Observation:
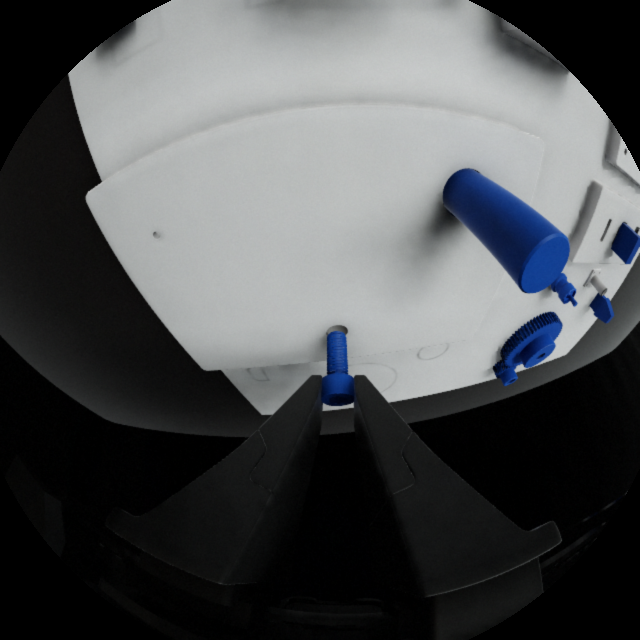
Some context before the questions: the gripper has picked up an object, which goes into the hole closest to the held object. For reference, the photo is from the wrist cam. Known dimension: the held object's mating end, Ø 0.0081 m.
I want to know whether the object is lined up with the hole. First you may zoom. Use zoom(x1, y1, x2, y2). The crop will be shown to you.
zoom(280, 300, 400, 420)
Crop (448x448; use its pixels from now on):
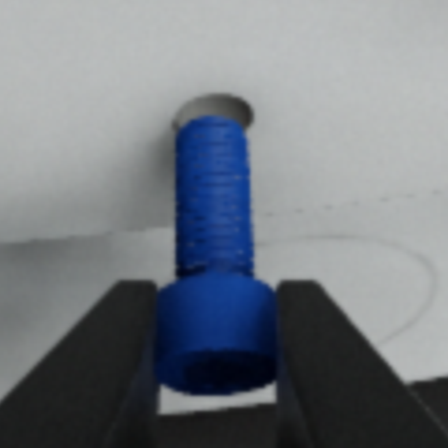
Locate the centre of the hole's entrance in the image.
(213, 120)
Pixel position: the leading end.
(211, 138)
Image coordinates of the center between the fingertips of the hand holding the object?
(230, 302)
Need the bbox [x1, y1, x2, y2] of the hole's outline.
[174, 95, 252, 144]
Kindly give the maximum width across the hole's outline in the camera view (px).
79 px
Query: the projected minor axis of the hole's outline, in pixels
48 px
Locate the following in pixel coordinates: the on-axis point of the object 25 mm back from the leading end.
(216, 343)
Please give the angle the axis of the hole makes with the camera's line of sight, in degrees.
52 deg
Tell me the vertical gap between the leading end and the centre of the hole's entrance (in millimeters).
2 mm
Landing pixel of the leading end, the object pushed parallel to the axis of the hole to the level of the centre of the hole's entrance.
(209, 121)
